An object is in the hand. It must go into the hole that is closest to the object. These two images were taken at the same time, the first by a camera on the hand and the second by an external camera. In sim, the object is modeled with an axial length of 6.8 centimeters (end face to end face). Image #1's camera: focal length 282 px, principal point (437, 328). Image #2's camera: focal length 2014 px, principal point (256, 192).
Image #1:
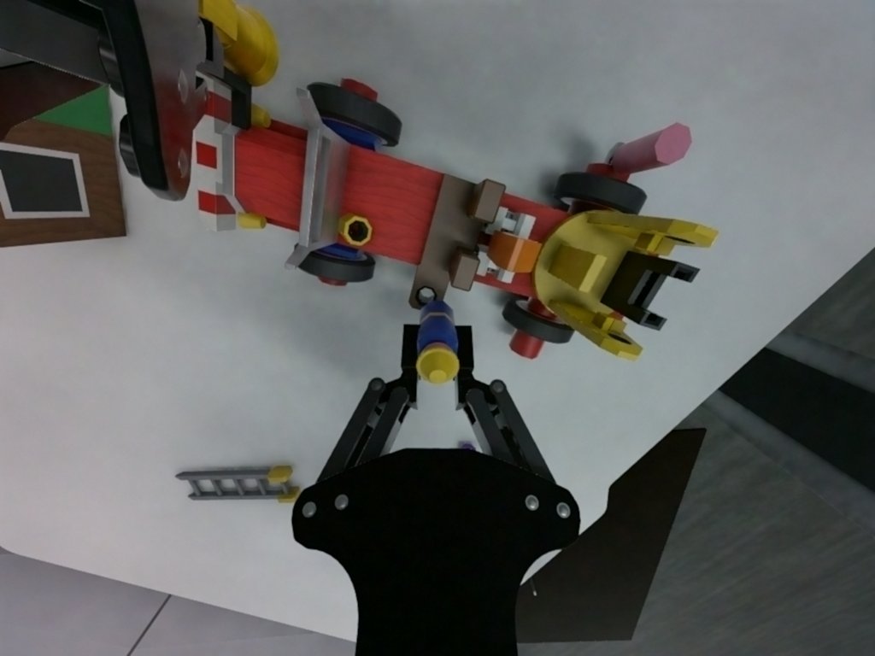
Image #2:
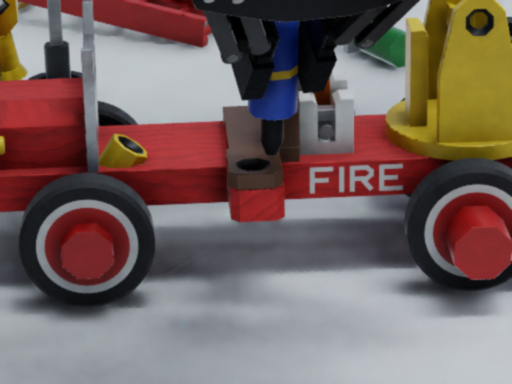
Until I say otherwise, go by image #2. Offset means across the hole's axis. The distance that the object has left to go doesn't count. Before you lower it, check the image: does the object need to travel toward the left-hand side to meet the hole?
Yes

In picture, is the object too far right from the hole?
Yes

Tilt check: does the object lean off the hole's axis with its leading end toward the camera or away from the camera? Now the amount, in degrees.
3° away

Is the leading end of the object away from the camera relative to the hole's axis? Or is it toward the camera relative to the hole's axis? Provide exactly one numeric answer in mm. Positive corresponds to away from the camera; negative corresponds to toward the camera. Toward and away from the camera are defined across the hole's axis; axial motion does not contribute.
-1

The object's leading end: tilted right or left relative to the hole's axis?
Left

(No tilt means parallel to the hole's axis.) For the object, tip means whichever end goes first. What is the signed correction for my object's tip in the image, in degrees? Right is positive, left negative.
2°
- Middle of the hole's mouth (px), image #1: (426, 296)
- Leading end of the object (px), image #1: (436, 303)
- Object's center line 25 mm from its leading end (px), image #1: (436, 323)
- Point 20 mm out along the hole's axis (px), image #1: (424, 308)
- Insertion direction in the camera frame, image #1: [0.01, -0.39, 0.92]
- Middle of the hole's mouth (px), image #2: (253, 164)
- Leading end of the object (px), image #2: (271, 153)
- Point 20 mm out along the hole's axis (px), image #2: (251, 111)
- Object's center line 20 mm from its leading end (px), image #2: (272, 100)
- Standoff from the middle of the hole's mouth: 4 mm
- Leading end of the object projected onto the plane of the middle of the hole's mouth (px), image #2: (271, 164)
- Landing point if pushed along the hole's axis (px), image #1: (436, 301)

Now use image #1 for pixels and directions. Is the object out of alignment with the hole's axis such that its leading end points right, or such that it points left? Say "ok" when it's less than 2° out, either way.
ok

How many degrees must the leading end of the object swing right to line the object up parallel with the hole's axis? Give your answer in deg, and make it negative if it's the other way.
1
